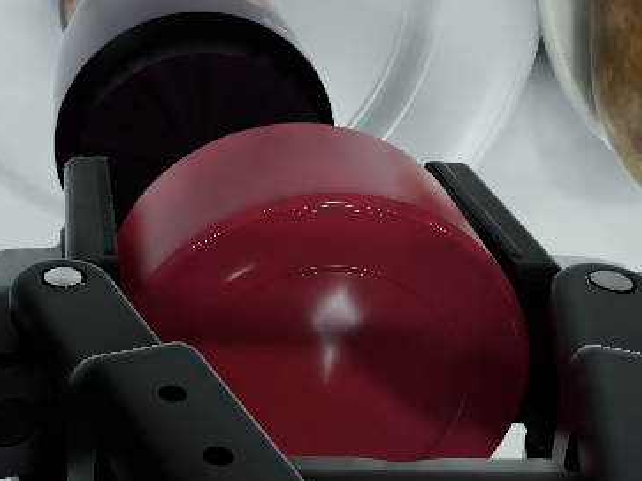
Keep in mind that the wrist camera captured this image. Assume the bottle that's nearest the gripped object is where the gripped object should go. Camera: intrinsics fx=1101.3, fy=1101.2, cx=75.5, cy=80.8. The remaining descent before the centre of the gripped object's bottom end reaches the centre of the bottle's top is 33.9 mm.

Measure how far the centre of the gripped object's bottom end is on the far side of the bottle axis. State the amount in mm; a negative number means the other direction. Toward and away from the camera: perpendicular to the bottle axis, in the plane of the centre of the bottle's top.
4.2
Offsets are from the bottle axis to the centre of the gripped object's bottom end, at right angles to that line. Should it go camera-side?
Yes.
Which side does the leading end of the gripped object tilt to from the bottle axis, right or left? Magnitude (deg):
right, 1 degree
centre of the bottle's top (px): (202, 173)
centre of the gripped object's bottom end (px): (286, 288)
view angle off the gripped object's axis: 33 degrees
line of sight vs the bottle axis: 25 degrees
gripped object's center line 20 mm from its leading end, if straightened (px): (318, 374)
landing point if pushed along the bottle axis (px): (248, 183)
